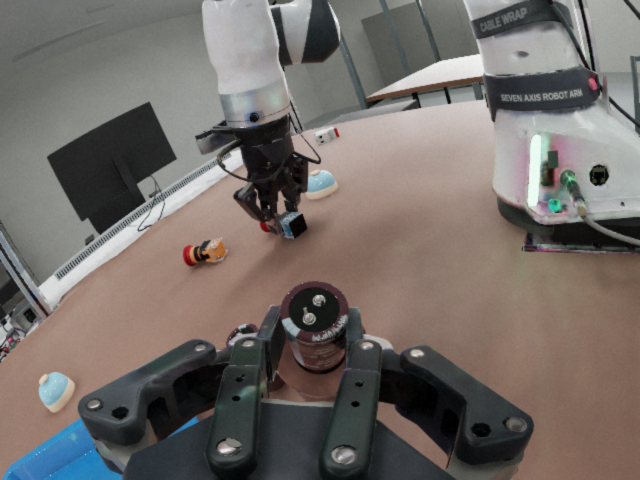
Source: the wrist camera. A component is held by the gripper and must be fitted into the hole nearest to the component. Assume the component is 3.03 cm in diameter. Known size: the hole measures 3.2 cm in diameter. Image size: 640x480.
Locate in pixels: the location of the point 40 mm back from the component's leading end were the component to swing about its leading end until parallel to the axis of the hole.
(315, 328)
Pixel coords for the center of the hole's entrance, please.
(319, 347)
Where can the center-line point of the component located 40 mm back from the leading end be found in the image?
(314, 314)
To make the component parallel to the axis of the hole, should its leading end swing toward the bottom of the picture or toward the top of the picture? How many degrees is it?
up, 9°
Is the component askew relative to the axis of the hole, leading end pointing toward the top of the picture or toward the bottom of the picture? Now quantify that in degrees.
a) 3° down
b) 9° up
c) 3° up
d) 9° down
d
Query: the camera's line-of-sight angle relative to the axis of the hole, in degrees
11°
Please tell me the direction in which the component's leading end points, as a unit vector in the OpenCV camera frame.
[0.05, 0.64, 0.77]
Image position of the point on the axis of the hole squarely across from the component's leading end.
(319, 345)
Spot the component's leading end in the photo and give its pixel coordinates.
(319, 345)
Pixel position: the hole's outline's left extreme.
(291, 347)
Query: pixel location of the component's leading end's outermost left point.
(292, 345)
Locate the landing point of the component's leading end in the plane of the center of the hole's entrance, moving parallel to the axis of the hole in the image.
(319, 347)
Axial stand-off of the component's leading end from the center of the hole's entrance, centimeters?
Can't tell exactly when looking along the axis: about 0.00 to 0.80 cm. A look from the side would help.
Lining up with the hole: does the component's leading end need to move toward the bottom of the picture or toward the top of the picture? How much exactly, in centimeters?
down, 0.01 cm
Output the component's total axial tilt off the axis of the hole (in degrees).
9°
